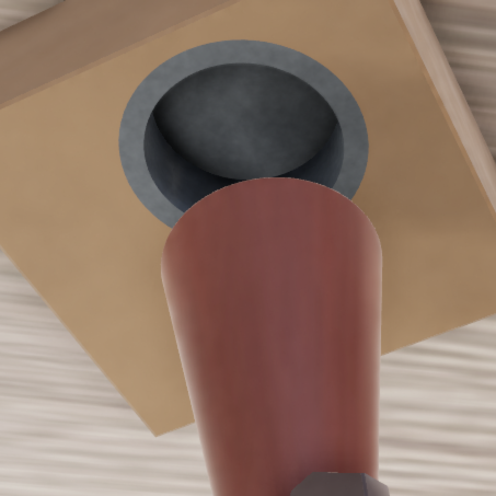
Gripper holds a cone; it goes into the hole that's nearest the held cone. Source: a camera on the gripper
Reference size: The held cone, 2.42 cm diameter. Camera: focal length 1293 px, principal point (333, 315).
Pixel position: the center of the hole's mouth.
(244, 151)
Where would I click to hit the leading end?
(272, 264)
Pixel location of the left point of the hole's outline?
(143, 148)
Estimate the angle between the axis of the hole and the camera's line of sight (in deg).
34 degrees
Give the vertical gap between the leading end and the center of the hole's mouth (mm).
27.5 mm
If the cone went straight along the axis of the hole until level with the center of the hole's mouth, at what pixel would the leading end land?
(273, 127)
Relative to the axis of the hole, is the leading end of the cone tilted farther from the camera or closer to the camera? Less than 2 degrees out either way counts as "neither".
neither
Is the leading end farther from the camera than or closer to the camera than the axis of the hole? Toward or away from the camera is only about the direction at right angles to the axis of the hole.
Closer
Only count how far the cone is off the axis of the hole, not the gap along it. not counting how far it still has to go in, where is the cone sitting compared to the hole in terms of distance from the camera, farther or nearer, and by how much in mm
nearer, 3.7 mm
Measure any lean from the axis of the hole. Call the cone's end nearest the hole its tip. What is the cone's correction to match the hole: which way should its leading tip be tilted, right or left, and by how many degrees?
Right, 4 degrees
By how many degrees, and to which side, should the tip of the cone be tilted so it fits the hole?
4° to the right
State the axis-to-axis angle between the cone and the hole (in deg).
4 degrees
